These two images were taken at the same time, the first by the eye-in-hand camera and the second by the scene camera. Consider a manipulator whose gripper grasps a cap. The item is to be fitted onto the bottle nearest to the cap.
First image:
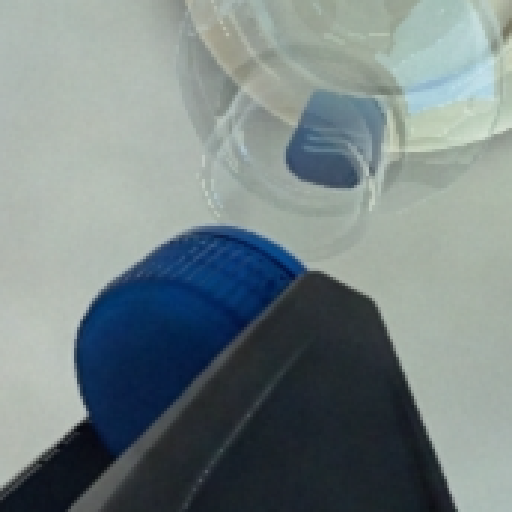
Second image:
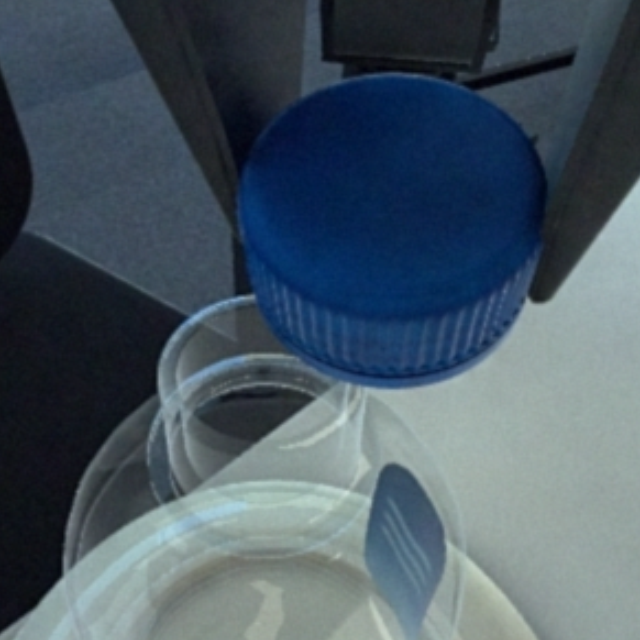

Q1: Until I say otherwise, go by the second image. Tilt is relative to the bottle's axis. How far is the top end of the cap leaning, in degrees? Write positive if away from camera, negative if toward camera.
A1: -16°
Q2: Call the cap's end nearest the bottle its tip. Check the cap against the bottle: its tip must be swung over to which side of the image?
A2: Left
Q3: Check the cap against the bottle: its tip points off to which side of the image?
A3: Right
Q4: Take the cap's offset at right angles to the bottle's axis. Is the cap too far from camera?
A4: Yes
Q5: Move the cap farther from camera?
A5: No
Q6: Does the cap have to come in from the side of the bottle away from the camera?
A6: Yes
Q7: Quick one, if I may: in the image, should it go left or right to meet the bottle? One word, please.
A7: left
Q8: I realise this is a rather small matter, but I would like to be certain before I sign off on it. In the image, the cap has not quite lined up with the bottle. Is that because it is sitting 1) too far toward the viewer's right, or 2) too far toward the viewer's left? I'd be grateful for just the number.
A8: 1
